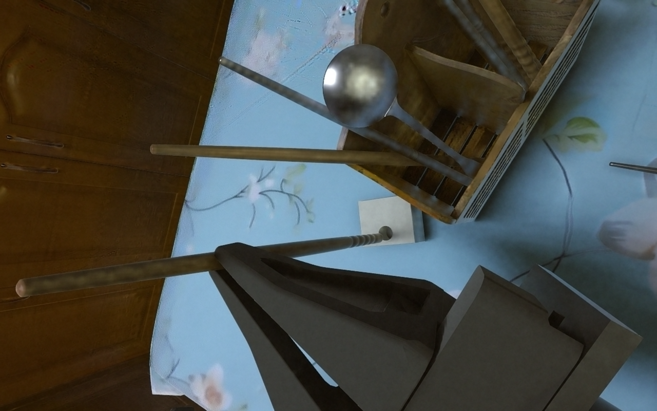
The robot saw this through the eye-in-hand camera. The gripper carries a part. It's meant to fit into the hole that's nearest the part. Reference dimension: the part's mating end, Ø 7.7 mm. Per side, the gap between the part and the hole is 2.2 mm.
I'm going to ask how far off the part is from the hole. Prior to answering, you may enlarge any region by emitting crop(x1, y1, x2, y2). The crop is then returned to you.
crop(330, 180, 430, 280)
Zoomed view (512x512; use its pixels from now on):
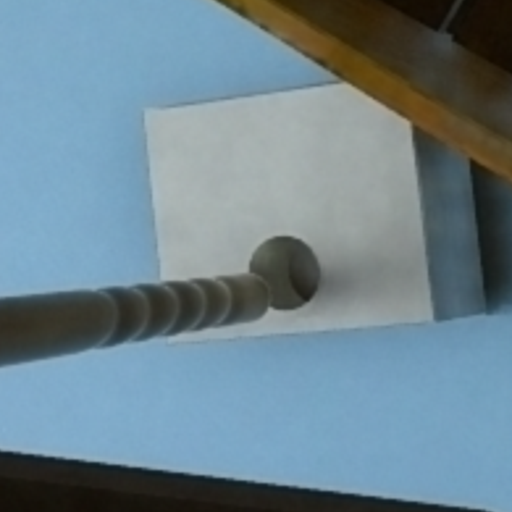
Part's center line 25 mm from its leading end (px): [194, 304]
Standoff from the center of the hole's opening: 1.22 cm
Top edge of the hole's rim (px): [280, 235]
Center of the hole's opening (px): [284, 273]

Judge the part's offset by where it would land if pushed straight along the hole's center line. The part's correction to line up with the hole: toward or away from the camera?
Toward

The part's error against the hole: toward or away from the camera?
Away
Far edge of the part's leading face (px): [225, 299]
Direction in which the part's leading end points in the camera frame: [0.44, 0.04, 0.90]

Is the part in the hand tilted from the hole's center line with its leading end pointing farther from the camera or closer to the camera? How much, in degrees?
1 degree farther
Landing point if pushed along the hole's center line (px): [274, 294]

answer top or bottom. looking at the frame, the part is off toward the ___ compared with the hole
bottom

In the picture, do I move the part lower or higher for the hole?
Move it higher in the picture.
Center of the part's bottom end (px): [249, 297]
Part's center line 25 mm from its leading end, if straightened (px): [191, 303]
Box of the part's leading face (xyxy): [225, 272, 272, 322]
